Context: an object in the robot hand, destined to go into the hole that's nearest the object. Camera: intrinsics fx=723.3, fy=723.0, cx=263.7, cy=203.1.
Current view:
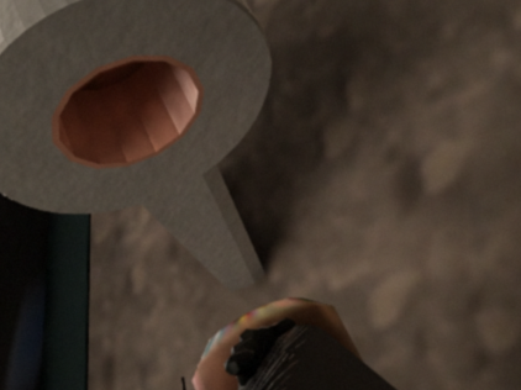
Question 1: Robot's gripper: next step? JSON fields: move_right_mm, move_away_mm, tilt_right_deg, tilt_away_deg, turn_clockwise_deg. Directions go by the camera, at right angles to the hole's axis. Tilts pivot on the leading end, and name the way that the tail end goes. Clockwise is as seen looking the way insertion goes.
{"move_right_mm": -2.9, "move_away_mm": -0.1, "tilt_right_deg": 0, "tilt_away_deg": -6, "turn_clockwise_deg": 0}

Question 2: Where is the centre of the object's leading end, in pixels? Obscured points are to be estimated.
(256, 326)

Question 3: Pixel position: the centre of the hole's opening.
(130, 115)

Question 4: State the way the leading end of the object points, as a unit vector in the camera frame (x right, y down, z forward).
[-0.43, -0.80, 0.42]

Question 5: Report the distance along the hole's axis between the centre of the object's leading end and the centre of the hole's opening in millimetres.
33 mm

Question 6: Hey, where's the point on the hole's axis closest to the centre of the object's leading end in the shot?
(230, 338)

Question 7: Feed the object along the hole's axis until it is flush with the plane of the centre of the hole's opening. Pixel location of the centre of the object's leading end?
(151, 106)
